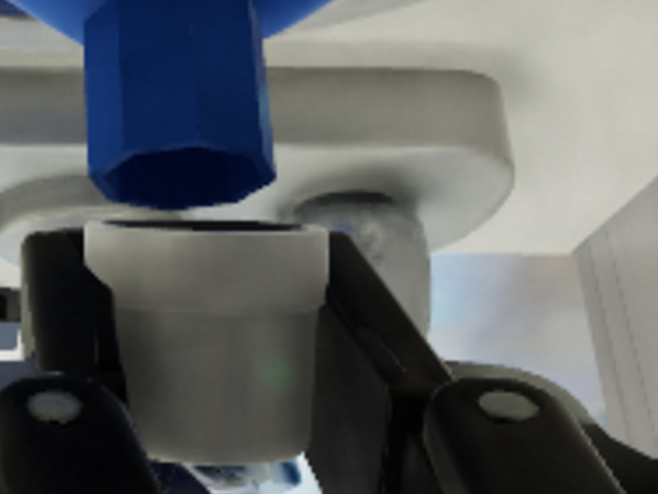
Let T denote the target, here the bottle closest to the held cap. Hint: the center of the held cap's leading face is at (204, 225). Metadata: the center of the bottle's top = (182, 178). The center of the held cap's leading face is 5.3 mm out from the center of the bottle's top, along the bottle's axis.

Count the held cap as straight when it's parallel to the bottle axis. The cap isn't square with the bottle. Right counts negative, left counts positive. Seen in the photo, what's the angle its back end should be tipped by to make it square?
-4°

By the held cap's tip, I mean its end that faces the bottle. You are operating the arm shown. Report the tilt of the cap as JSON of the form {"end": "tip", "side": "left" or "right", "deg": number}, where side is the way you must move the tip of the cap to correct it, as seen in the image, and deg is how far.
{"end": "tip", "side": "left", "deg": 4}

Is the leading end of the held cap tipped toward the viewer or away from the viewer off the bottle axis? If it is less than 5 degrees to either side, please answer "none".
toward

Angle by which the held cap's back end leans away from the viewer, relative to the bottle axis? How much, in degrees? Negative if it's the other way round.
23
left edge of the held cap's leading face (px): (84, 222)
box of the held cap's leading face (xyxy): [84, 218, 328, 232]
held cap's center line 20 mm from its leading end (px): (204, 417)
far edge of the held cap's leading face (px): (207, 218)
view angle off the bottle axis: 68 degrees
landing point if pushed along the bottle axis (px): (200, 178)
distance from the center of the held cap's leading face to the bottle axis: 2.0 mm
